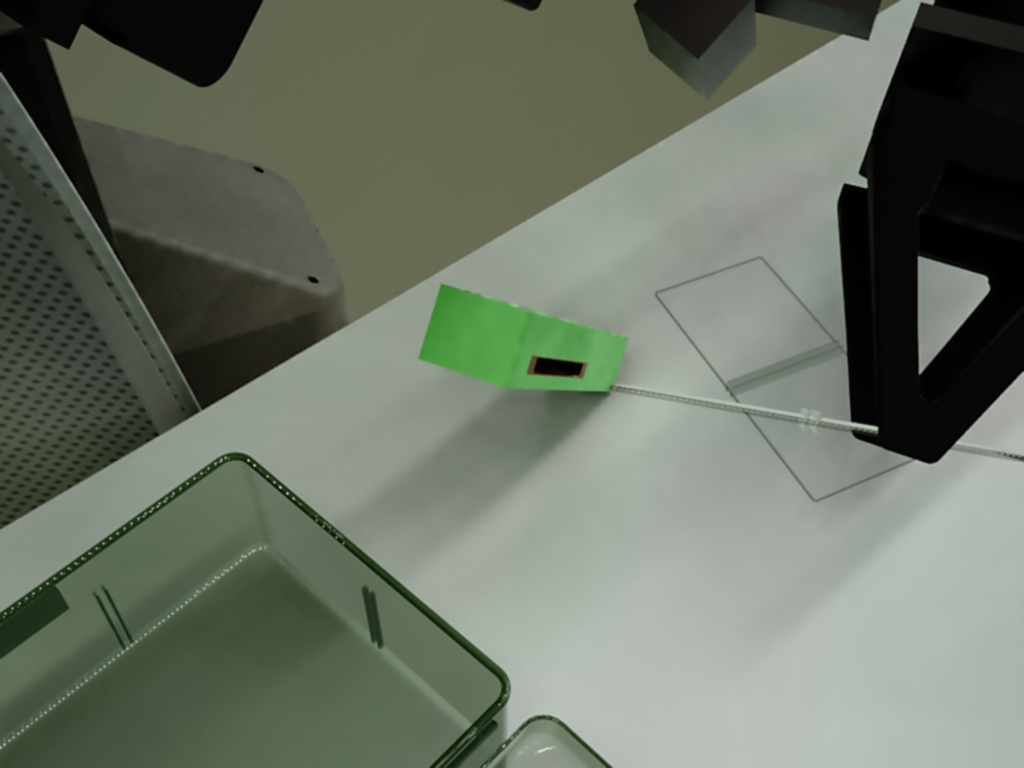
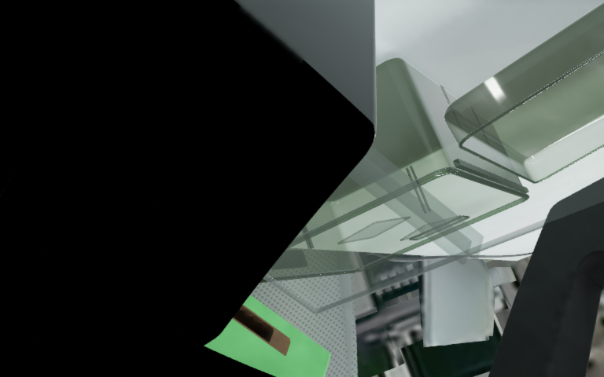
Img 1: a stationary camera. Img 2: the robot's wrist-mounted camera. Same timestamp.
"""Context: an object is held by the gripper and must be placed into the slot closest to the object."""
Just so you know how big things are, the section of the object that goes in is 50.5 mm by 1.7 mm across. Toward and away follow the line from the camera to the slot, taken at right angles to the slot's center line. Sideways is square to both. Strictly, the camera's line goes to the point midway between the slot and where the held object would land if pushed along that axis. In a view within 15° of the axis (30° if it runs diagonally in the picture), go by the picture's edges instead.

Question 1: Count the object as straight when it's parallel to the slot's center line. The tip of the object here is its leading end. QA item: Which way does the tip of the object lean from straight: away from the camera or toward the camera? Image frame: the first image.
The tip leans 4° toward the camera.
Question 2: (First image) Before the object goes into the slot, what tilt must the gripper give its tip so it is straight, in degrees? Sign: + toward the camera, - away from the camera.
-4°
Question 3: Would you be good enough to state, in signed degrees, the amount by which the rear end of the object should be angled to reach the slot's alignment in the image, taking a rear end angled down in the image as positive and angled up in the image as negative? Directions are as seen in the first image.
+9°
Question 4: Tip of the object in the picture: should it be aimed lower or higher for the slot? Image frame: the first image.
higher
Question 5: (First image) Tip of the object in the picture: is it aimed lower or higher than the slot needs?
lower
